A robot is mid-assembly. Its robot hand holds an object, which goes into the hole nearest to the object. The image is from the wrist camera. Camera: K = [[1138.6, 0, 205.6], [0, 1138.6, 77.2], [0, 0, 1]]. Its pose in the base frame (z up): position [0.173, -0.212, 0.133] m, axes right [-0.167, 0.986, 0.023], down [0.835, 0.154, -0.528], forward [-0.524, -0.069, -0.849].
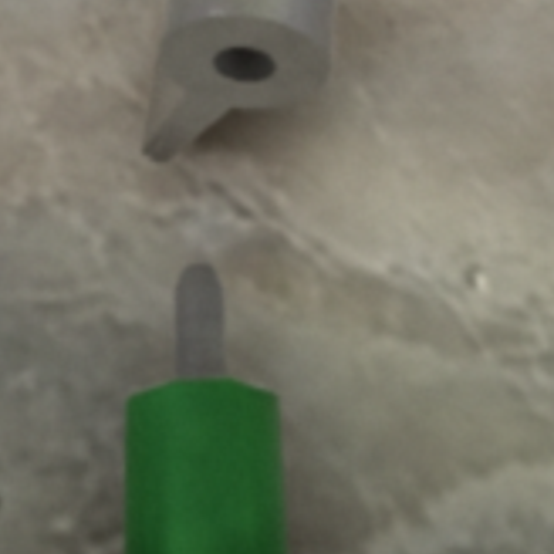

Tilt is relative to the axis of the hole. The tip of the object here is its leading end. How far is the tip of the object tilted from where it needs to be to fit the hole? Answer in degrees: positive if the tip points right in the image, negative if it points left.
-8°

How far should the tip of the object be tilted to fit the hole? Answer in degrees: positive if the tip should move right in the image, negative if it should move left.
+8°

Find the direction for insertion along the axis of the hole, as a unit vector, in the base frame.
[-1.00, -0.05, 0.00]

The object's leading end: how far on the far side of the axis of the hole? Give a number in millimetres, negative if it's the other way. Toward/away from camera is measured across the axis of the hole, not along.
0.5

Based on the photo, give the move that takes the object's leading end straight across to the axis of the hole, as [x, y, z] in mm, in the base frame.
[-0.1, 2.1, 0.4]

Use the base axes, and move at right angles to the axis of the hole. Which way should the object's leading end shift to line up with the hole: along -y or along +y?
+y

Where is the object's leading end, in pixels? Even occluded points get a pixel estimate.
(198, 267)

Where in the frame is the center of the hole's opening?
(244, 64)

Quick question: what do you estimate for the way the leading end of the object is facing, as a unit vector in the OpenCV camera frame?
[-0.03, -0.85, 0.53]

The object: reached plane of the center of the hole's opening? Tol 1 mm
no

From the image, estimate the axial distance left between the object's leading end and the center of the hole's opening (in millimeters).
24.3

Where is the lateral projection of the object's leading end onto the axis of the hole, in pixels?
(219, 268)

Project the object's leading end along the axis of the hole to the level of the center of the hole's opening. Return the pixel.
(225, 64)
